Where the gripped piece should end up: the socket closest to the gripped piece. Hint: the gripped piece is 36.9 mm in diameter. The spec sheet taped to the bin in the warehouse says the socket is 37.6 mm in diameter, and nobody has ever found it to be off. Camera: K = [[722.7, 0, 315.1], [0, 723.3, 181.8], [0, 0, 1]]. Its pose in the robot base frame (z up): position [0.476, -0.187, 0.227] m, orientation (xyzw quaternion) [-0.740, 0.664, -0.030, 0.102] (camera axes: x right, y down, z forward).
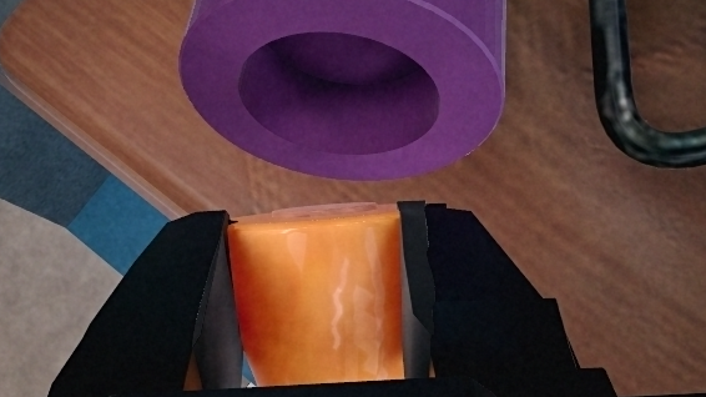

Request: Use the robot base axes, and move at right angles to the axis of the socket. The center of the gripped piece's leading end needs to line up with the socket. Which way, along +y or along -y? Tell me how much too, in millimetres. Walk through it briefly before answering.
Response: Move right ≈ 0.4 mm, along [-0.04, -0.99, -0.11]
Move farther from the camera ≈ -0.3 mm, along [-0.32, 0.11, -0.94]
y: 0.4 × -0.99 + -0.3 × 0.11 = -0.4 mm
=> 0.4 mm -y

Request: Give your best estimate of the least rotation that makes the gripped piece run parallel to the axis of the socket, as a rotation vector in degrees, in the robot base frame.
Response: [-3, 31, -10]

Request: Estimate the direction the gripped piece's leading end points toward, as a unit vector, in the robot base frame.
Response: [0.96, 0.18, 0.21]

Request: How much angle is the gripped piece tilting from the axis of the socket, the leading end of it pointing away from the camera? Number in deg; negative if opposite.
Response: -30
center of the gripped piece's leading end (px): (319, 207)
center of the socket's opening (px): (337, 100)
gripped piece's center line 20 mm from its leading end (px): (328, 323)
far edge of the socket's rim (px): (329, 153)
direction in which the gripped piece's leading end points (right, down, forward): [-0.08, -1.00, -0.01]
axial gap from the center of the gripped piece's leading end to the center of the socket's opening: 22.3 mm
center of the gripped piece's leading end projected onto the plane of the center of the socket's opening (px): (335, 101)
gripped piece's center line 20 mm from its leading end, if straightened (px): (301, 318)
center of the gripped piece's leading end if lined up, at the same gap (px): (321, 206)
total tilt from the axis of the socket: 32 degrees
